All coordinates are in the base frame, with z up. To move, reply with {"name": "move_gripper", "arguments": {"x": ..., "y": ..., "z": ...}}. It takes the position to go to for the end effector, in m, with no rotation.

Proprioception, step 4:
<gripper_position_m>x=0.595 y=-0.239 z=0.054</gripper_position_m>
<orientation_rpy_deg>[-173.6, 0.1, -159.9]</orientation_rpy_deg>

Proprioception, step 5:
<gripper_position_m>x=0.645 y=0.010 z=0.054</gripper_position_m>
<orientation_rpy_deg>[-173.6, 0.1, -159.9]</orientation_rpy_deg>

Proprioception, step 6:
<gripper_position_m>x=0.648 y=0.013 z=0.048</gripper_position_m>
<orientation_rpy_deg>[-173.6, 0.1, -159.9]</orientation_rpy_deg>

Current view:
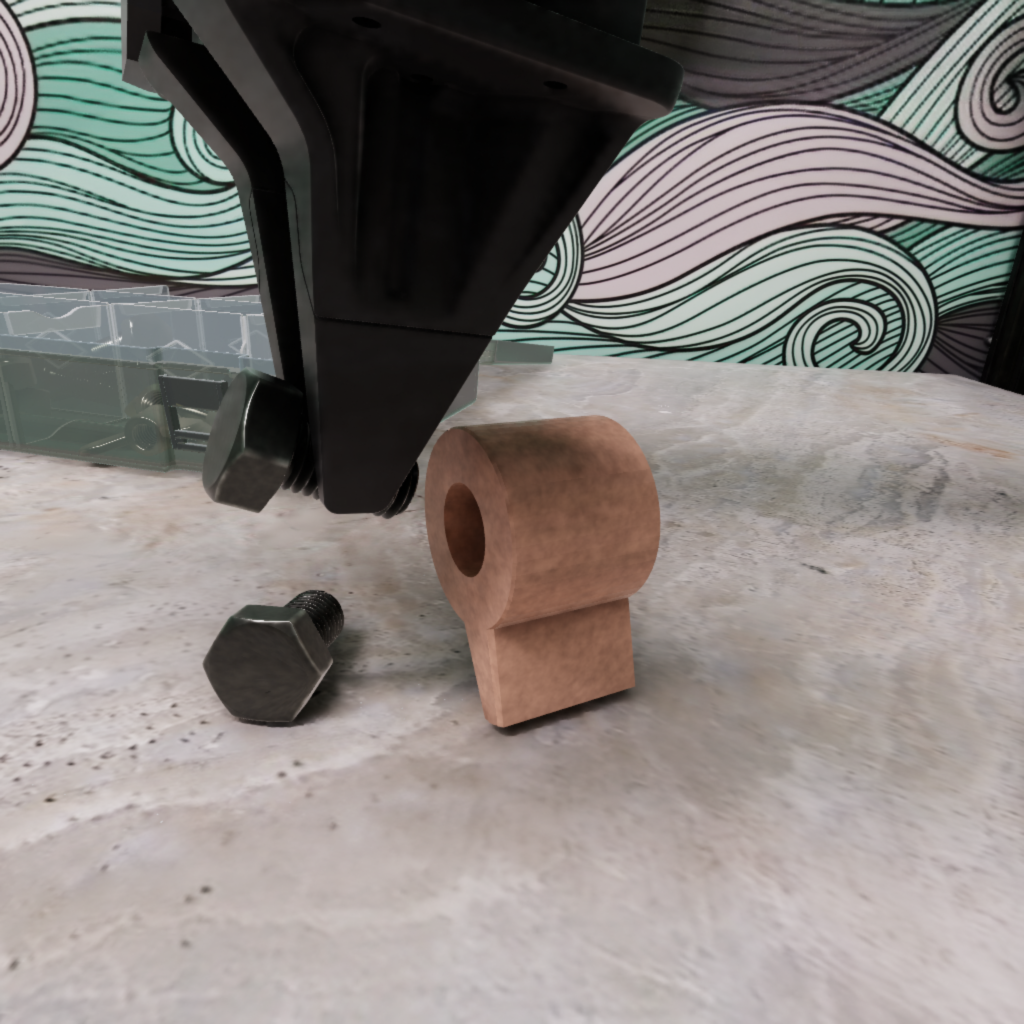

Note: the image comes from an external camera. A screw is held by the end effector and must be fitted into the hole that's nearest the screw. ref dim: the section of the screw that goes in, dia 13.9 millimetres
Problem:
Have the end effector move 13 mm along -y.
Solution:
{"name": "move_gripper", "arguments": {"x": 0.648, "y": 0.000, "z": 0.048}}
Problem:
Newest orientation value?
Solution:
[-173.6, 0.1, -159.9]
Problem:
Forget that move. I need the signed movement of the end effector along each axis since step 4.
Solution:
x=0.053 y=0.252 z=-0.006
